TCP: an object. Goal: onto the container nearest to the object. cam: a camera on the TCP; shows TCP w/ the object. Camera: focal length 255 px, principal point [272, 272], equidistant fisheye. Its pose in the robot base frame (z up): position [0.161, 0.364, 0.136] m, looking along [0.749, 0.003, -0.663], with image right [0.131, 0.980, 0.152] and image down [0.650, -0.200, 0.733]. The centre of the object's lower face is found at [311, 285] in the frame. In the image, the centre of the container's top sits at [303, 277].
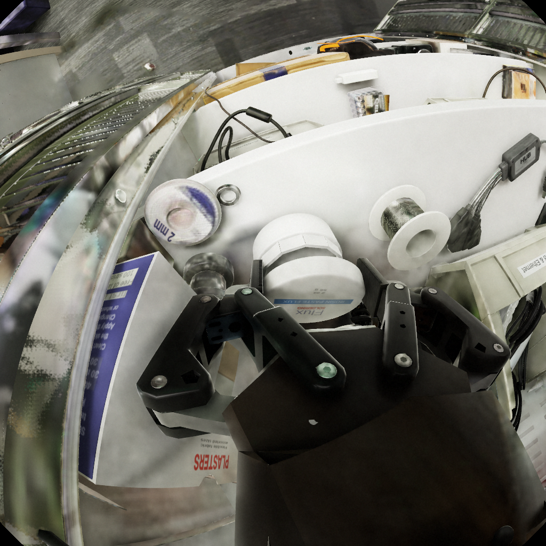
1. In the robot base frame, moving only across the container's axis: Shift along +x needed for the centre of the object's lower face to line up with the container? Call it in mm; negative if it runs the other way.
2

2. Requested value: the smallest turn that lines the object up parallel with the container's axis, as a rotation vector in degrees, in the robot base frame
[-8, -8, 0]

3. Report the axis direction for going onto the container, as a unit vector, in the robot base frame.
[0.00, 0.00, -1.00]

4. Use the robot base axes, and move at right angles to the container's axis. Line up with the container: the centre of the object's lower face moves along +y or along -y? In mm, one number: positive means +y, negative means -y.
-3

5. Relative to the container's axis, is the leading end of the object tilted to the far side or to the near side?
Near side

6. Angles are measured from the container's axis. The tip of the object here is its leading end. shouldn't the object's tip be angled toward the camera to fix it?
no

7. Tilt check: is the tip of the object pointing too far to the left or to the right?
right
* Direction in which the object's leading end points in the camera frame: [-0.04, -0.84, 0.55]
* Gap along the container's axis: 10 mm
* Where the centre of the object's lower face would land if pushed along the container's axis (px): [308, 274]
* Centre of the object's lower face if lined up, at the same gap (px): [306, 288]
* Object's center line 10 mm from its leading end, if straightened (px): [315, 298]
